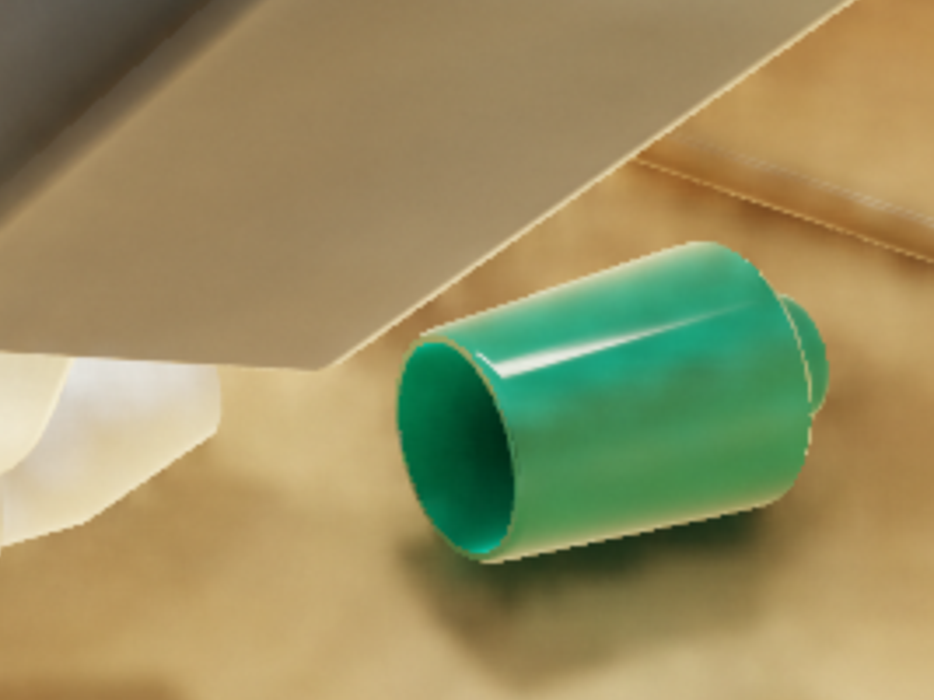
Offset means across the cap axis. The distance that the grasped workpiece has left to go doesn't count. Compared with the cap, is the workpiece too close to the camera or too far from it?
Too close
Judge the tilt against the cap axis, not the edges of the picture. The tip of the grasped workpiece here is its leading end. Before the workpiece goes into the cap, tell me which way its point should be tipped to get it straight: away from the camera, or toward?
Away
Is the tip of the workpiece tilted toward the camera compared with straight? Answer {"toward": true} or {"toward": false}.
{"toward": true}
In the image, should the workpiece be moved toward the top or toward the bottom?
Bottom
